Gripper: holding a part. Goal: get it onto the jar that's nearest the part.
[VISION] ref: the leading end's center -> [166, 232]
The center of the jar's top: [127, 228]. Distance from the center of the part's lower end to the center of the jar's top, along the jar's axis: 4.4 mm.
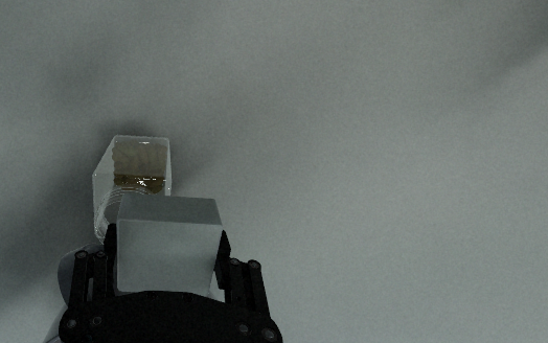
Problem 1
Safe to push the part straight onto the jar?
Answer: No. Swing the part's rear end 4 degrees toward the viewer, pivoting on its leading end. Shift the part 25.8 mm to the left and 2.7 mm away from the viewer. Then slide it straight on.

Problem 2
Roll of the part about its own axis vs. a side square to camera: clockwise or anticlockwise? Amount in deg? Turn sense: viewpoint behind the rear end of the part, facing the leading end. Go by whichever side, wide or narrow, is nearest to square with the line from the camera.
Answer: clockwise, 4 degrees
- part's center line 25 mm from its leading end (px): [166, 260]
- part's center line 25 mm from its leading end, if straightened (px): [166, 258]
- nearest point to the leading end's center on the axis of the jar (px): [126, 232]
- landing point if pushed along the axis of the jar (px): [166, 228]
